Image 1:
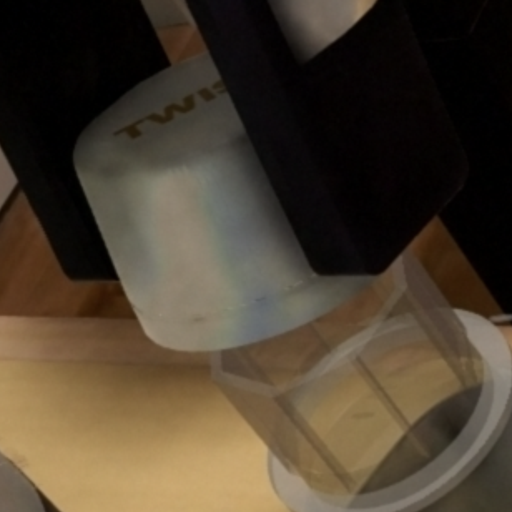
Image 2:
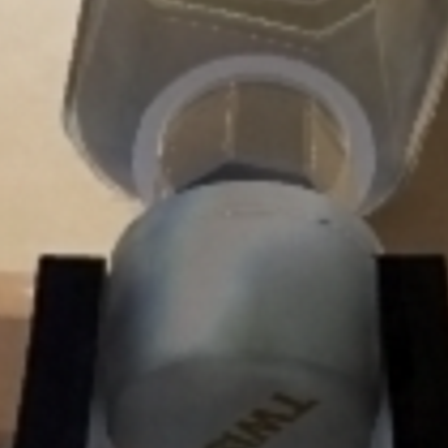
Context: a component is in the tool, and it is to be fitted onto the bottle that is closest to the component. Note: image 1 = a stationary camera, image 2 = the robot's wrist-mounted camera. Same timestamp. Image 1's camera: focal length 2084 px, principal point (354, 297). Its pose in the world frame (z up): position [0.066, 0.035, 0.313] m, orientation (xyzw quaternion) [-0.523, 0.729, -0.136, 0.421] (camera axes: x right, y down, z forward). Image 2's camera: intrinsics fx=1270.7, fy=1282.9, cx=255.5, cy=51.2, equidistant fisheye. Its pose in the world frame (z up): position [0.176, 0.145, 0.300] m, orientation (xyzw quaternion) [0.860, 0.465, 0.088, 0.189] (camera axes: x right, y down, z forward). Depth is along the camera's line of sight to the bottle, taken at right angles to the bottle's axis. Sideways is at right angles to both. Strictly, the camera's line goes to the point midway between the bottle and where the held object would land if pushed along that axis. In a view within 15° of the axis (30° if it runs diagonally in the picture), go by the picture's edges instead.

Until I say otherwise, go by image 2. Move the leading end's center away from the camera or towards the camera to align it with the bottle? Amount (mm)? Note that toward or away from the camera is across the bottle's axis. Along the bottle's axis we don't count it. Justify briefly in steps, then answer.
Image 2: leading end at (247, 277), bottle at (249, 248)
Image 1: leading end at (276, 268), bottle at (304, 303)
Let g be the gap along the axis, d the offset away from image 2's camera, and s the offset to the right in image 2
s ≈ -0.1 mm
In image 2 it looks 3.3 mm out along the axis: 0.54 g + 0.84 d = 3.3
In image 1 it looks 5.0 mm out along the axis: 0.8 g + 0.34 d + 0.49 s = 5.0
Solving: g = 6.4 mm, d = -0.2 mm
Final answer: Away, 0.2 mm
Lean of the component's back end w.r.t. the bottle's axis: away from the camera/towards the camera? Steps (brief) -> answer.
If it were straight, the component would be seen about 34° from end-on
It's seen about 50° from end-on
Its back end leans 50 - 34 = 16° away from the camera, so its leading end points towards the camera
Final answer: Away
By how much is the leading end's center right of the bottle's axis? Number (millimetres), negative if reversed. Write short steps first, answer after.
Leading end at (247, 277), bottle at (249, 248)
Gap along the axis ≈ 6.3 mm
Pushed straight on, it lands at (248, 247)
Its miss has a component of 0.6 px left
Scale that way ≈ 8.43 px/mm
Offset = 0.6 / 8.43 = 0.1 mm
Final answer: -0.1
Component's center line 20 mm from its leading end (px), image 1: (205, 111)
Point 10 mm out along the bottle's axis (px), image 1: (259, 244)
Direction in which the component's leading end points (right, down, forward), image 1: [0.36, 0.82, 0.44]
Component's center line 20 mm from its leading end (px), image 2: (244, 423)
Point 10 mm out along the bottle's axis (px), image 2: (246, 297)
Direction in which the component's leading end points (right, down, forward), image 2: [0.01, -0.64, 0.77]
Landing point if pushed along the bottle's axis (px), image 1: (304, 304)
